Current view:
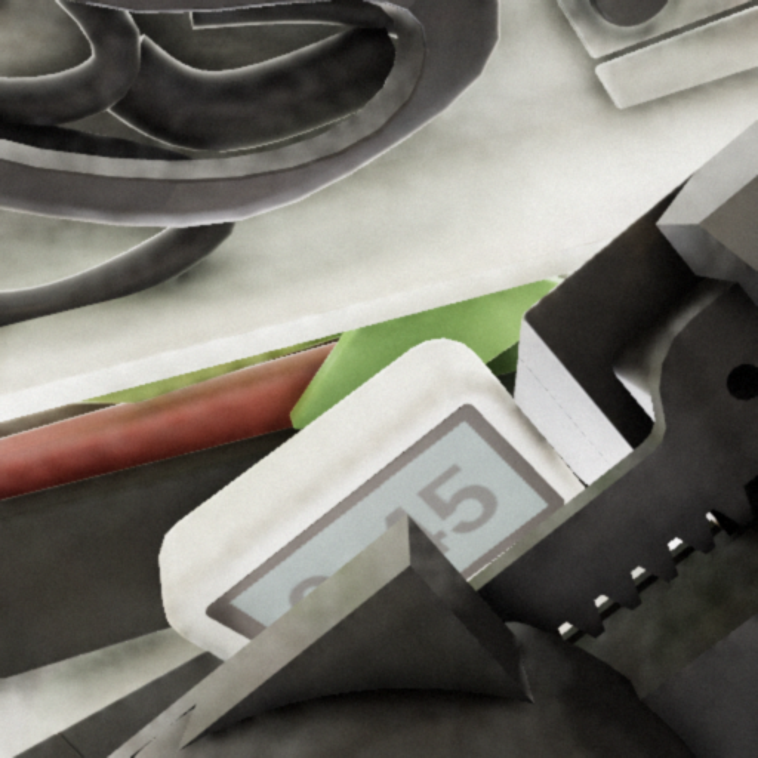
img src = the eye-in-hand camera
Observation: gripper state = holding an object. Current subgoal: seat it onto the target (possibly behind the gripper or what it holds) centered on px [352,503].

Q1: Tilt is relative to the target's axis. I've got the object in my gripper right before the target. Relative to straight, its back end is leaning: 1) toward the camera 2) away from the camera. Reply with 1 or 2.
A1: 1

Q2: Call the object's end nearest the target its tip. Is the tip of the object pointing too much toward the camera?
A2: No

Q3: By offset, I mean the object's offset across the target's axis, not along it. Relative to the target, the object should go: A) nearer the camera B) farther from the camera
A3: B

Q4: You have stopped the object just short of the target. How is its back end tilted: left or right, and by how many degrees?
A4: Right, 2°

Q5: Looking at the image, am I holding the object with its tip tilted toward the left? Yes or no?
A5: Yes
